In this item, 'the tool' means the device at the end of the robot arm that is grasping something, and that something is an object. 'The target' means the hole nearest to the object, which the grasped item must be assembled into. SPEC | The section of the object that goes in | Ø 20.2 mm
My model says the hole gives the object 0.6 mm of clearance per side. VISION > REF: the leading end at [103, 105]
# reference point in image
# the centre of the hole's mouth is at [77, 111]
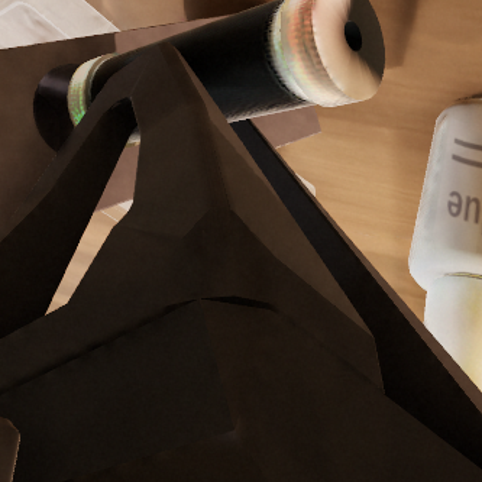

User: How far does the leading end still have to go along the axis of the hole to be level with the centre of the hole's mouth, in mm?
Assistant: 5.6 mm
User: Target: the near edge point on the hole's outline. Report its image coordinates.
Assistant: [35, 124]
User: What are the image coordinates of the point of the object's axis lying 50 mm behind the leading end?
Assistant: [290, 52]
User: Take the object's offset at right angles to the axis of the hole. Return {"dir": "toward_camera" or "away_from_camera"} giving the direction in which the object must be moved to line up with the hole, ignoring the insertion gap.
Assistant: {"dir": "toward_camera"}
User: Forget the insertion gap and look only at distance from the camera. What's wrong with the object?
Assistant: Too far from the camera.
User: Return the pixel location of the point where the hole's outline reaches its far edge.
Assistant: [114, 98]
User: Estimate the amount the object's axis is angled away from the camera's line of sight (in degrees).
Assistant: 40.6°
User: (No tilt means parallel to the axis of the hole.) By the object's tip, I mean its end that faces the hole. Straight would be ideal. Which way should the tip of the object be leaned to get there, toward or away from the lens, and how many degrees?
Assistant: Away from the lens, 5.2°
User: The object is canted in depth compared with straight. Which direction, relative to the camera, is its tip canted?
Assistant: Toward the camera
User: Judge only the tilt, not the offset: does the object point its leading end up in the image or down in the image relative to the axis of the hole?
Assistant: Up
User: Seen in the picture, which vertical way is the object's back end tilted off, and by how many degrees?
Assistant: Down, 1.9°
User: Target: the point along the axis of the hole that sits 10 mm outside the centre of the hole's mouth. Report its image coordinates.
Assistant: [102, 102]
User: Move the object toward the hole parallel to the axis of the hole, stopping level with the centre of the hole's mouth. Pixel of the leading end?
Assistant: [89, 109]
